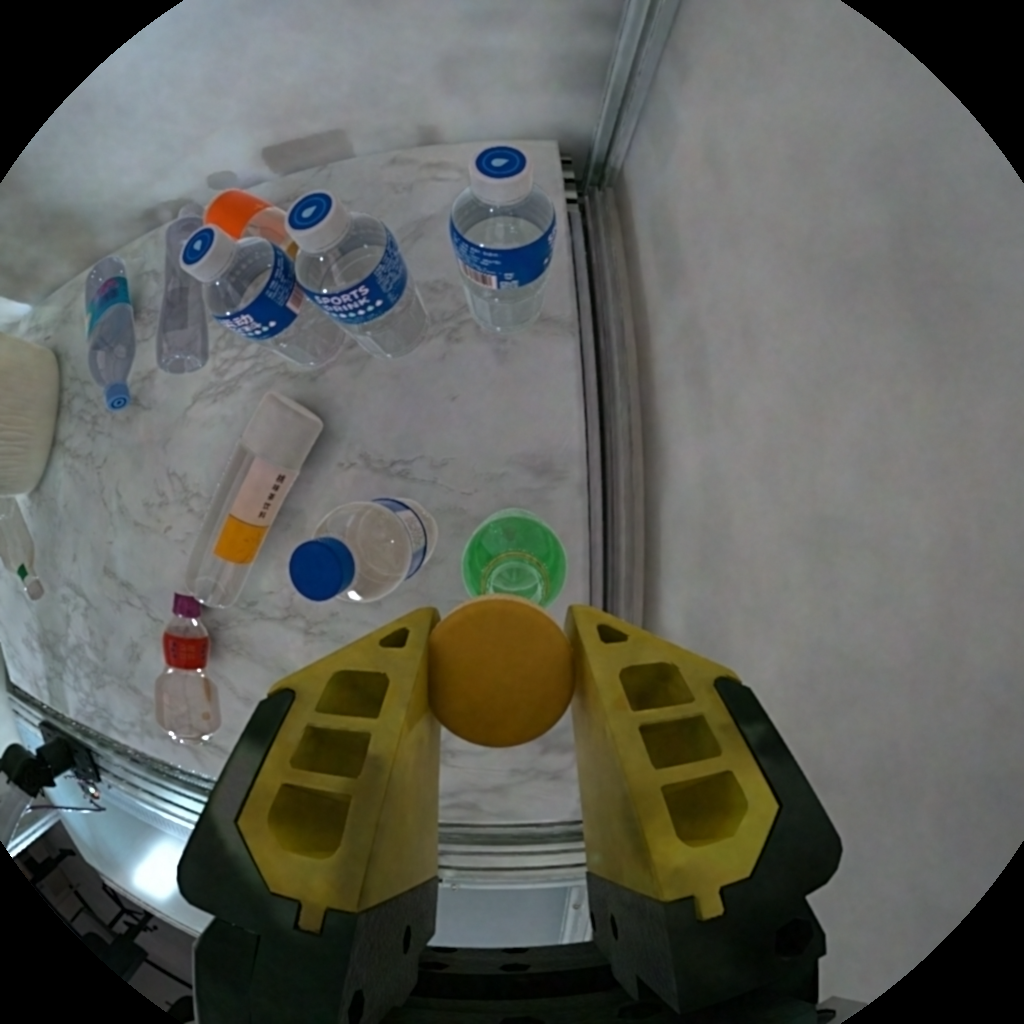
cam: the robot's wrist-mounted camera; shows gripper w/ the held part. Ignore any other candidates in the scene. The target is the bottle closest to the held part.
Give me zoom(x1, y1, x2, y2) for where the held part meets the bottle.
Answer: zoom(380, 510, 660, 790)
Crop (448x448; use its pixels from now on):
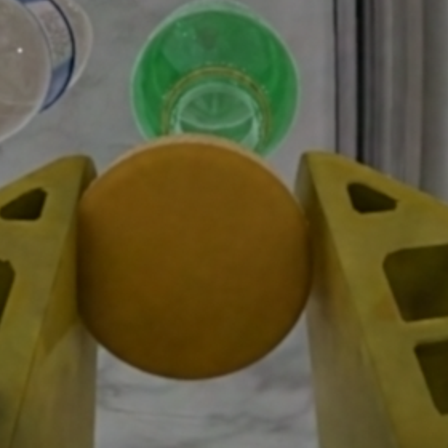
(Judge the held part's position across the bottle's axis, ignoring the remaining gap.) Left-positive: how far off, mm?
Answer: 4 mm
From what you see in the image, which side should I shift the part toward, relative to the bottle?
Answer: The right
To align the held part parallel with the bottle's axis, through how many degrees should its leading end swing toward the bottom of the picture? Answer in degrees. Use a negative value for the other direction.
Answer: -11
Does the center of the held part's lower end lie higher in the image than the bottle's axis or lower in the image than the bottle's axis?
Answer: higher
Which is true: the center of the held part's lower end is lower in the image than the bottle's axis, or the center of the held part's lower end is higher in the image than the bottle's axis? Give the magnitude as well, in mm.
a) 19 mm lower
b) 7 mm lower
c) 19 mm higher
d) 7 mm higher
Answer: d
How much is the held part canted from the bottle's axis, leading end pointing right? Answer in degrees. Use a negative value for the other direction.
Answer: -1
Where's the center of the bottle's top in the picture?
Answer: (216,132)
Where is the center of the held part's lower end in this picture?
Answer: (190,245)
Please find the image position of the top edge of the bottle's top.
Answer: (216,85)
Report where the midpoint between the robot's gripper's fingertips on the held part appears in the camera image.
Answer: (188,175)
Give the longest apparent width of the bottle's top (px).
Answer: 95
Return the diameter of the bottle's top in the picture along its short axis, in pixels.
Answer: 90
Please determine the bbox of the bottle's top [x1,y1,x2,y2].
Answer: [169, 86, 264, 177]
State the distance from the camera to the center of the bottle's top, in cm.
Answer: 17.8 cm
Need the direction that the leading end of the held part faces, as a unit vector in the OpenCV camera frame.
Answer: [-0.01, 0.14, 0.99]
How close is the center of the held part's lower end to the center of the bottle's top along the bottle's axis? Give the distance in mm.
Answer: Unclear when looking along the axis: roughly 78 to 97 mm. A look from the side would settle it.
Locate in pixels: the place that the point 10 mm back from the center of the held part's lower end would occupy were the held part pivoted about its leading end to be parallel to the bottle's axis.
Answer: (188,278)
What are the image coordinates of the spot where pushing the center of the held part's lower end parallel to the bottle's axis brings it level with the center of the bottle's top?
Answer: (200,106)
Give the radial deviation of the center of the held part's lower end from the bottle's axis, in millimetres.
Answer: 8
